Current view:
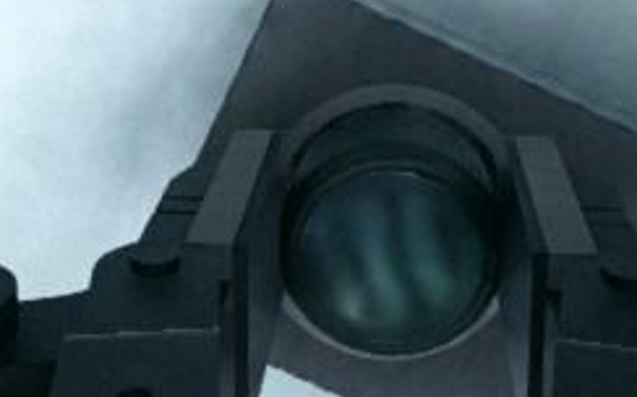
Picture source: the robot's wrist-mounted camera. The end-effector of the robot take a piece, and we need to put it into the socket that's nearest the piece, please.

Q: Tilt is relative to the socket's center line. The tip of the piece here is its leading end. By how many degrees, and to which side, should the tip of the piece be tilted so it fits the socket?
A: 6° to the left
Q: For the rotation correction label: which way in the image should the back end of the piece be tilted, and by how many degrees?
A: Right, 6°
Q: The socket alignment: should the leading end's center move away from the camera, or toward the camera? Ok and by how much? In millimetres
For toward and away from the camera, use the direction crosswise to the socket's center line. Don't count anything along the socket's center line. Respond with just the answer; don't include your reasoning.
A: Away, 3.2 mm
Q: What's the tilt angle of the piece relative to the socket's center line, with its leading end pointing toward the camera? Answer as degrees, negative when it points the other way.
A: 7
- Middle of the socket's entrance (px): (393, 222)
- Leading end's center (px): (392, 206)
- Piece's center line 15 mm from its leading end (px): (390, 255)
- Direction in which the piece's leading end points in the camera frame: [0.05, -0.17, 0.98]
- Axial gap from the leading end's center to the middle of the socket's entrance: 3.5 mm
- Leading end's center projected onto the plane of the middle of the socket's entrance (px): (390, 200)
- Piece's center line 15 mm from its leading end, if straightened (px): (399, 238)
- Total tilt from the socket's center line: 9 deg
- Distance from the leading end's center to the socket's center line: 3.2 mm
